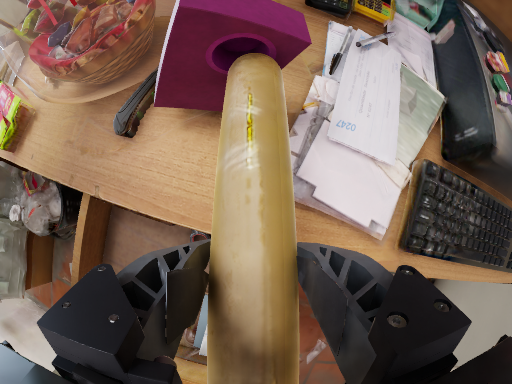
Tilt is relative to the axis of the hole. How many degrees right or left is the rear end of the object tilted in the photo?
4° left.
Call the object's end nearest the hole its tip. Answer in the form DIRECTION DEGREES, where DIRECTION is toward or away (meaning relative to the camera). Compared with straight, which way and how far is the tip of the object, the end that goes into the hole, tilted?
away 19
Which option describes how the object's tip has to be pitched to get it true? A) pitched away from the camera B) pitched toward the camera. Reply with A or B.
B
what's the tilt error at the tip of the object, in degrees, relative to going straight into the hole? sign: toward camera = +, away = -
-19°
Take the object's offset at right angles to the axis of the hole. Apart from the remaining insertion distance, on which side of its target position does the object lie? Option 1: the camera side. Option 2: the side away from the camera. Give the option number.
2
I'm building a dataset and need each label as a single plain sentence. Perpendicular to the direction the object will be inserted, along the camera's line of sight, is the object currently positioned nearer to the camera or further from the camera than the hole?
It is positioned further from the camera.
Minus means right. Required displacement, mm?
9.8 mm
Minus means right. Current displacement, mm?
-9.8 mm
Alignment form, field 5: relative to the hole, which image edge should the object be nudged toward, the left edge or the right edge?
Left edge
